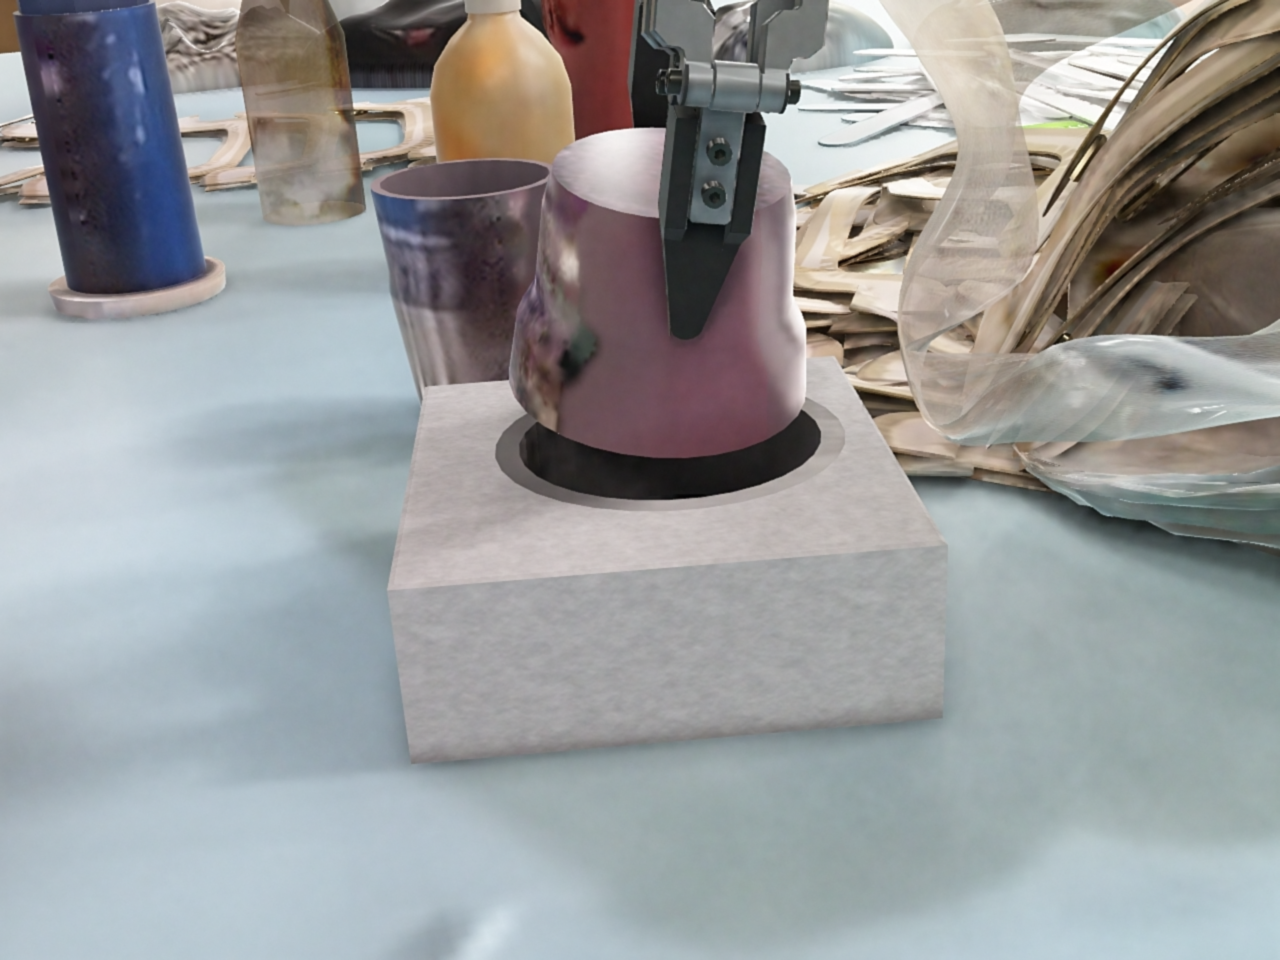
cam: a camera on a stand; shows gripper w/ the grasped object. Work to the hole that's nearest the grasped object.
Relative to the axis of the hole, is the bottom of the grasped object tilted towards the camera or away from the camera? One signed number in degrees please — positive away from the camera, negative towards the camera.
10
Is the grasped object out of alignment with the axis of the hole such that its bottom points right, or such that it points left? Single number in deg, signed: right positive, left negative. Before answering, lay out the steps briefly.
Bottom at [657, 377]
30 mm back along its center line: [664, 279]
If it were straight, that would be at [652, 273]
The difference has a component of 11.9 px right
At about 3.72 px/mm, that's 11.9 / 3.72 = 3.2 mm
Its top leans asin(3.2 / 30) = 6° that way, so its bottom points left
Answer: -6
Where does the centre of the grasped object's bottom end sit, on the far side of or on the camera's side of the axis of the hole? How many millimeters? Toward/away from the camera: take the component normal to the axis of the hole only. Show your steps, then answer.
Bottom at [657, 377], hole at [669, 437]
Gap along the axis ≈ 17.1 mm
Pushed straight in, it lands at [660, 434]
Its miss has a component of 3.8 px away from the camera
Scale that way ≈ 1.32 px/mm
Offset = 3.8 / 1.32 = 2.9 mm
Answer: Far side, 2.9 mm
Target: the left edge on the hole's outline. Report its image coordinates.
[518, 445]
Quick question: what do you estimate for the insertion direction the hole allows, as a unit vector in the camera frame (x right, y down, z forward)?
[0.05, 0.92, 0.40]
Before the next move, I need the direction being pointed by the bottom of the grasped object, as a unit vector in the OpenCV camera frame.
[-0.05, 0.83, 0.55]
